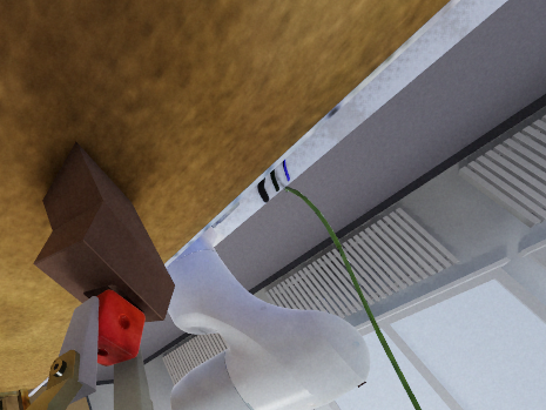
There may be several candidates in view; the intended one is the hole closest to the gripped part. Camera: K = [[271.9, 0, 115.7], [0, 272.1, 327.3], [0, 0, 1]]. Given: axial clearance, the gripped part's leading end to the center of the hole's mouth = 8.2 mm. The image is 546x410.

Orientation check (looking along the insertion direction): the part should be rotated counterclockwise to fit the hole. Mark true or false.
False
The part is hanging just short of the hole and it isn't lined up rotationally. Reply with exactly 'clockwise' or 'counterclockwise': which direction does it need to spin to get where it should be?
clockwise
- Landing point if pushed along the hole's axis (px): (117, 299)
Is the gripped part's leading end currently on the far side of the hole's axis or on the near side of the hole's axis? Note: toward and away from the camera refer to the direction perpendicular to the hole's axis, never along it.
Near side
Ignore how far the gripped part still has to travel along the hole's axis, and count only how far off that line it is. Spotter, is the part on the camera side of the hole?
Yes
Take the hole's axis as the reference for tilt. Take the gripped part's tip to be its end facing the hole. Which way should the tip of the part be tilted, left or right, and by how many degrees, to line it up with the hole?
Right, 5 degrees
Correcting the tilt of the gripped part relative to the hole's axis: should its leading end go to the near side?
Yes
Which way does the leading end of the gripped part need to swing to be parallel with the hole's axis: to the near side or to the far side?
Near side
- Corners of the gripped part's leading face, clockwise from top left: (80, 305), (110, 286), (147, 313), (115, 328)
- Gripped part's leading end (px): (113, 309)
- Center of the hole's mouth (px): (113, 303)
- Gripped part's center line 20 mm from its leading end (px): (106, 333)
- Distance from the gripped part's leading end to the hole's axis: 7 mm
